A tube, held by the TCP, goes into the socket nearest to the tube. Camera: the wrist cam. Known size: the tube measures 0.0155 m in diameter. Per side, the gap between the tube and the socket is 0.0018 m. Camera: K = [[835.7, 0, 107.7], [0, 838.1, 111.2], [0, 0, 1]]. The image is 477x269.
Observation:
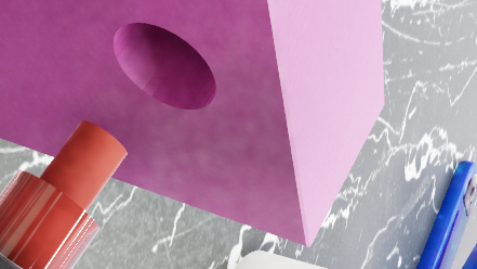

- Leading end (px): (103, 138)
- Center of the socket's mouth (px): (163, 67)
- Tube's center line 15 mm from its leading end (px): (48, 214)
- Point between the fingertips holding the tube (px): (22, 260)
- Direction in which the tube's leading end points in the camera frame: [0.57, -0.78, 0.26]
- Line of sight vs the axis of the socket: 57°
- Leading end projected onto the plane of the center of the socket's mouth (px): (151, 72)

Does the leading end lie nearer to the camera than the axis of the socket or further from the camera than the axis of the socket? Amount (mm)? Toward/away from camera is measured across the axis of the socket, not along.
3.4 mm further

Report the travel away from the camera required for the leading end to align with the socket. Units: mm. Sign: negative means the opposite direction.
-3.4

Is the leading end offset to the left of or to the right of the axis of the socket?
Left

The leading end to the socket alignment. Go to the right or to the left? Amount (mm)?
1.1 mm right

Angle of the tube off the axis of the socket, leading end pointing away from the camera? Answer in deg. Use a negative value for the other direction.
-13

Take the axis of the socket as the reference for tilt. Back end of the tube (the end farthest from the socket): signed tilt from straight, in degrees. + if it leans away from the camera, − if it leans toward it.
13°
